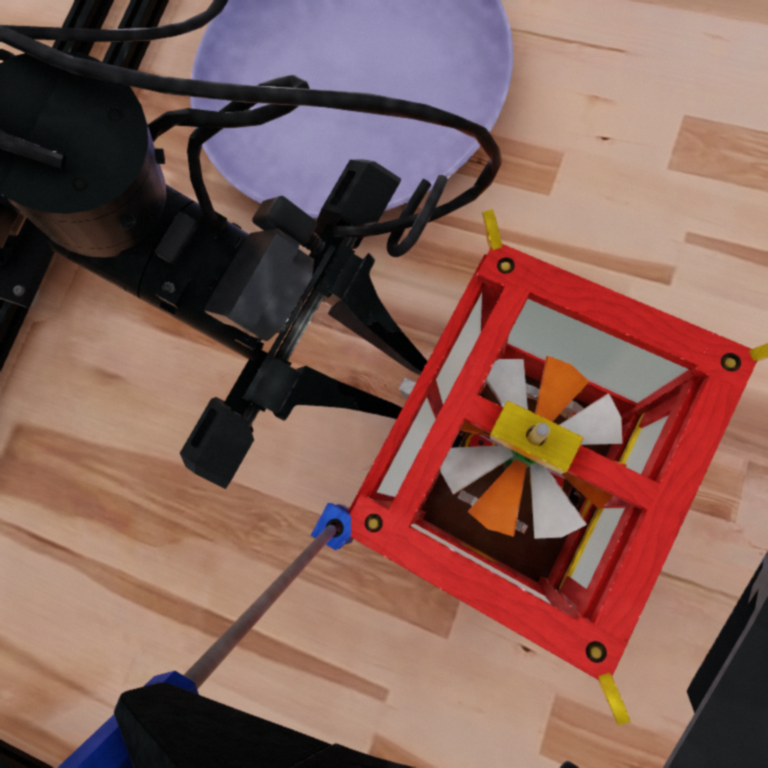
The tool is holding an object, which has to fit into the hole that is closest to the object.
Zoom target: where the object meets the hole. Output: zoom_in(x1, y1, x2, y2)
zoom_in(280, 480, 380, 580)
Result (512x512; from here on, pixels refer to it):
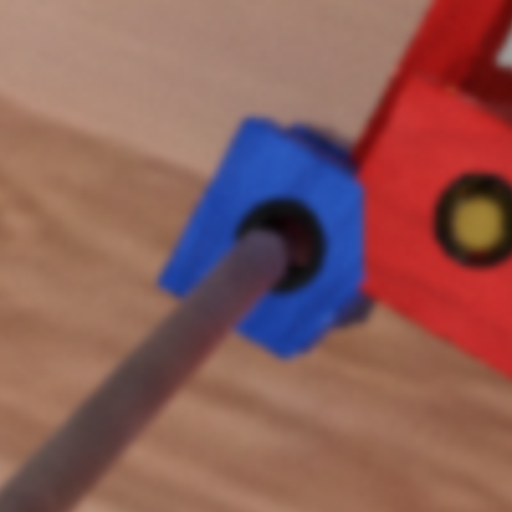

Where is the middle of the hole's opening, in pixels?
[280, 246]

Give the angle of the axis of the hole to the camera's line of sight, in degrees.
13°

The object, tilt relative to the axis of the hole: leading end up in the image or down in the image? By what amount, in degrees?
Up, 14°

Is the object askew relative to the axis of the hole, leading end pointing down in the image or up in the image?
Up

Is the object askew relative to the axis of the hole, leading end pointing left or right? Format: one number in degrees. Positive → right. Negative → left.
1

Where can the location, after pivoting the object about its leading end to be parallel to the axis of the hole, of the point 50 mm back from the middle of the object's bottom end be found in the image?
[101, 267]

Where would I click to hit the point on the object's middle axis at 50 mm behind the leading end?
[86, 446]

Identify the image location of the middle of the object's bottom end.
[271, 245]

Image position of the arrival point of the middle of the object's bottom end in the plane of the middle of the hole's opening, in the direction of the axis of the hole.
[281, 243]

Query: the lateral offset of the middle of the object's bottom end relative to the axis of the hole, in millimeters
0.2 mm
